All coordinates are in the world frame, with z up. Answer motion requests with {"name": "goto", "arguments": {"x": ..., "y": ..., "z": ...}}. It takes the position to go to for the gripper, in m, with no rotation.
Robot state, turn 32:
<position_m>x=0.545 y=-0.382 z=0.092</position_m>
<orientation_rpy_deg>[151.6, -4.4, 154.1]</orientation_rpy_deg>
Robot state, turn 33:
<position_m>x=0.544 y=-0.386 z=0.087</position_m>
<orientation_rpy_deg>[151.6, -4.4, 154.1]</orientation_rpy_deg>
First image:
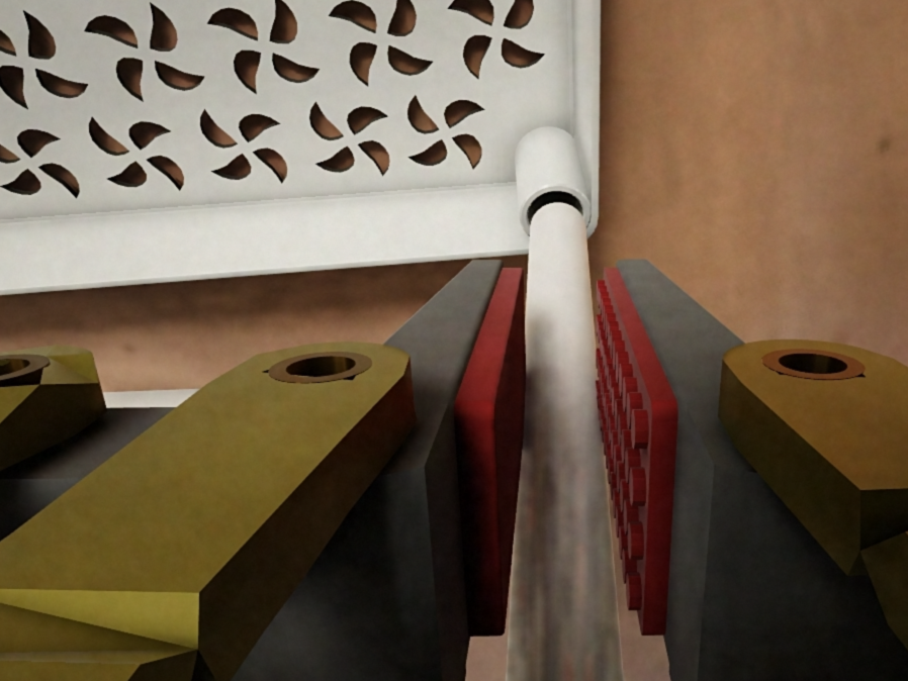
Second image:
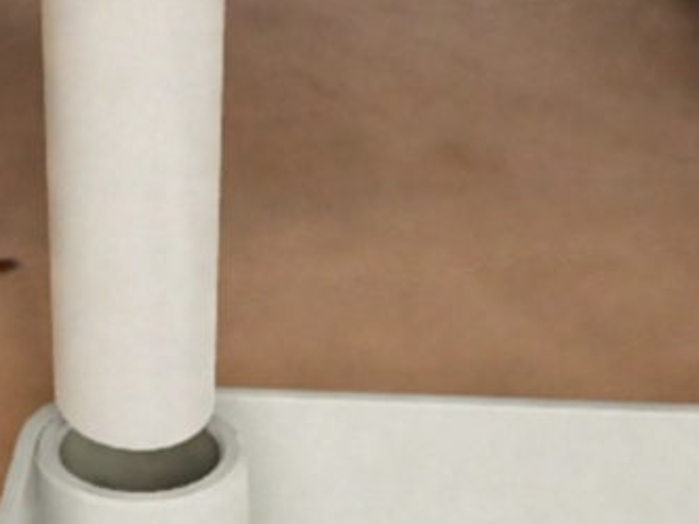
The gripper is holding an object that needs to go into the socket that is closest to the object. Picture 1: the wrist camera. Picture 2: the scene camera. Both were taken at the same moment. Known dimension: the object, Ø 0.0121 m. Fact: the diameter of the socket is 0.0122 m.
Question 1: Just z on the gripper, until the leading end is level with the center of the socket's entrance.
{"name": "goto", "arguments": {"x": 0.544, "y": -0.386, "z": 0.083}}
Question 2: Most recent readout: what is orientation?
[151.6, -4.4, 154.1]
